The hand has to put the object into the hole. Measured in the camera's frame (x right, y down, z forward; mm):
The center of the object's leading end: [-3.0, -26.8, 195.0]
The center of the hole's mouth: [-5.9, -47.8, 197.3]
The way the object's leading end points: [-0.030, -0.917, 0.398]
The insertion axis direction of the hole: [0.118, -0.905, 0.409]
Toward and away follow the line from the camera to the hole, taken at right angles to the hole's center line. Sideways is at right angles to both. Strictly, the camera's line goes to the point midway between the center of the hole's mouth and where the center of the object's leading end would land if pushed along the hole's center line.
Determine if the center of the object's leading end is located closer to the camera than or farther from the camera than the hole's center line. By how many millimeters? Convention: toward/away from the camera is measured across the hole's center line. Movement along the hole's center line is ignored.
6.0 mm farther

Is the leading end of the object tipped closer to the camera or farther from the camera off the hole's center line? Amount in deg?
0 deg

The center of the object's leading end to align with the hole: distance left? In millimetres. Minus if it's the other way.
6.0

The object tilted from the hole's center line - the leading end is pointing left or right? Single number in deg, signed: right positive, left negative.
-9
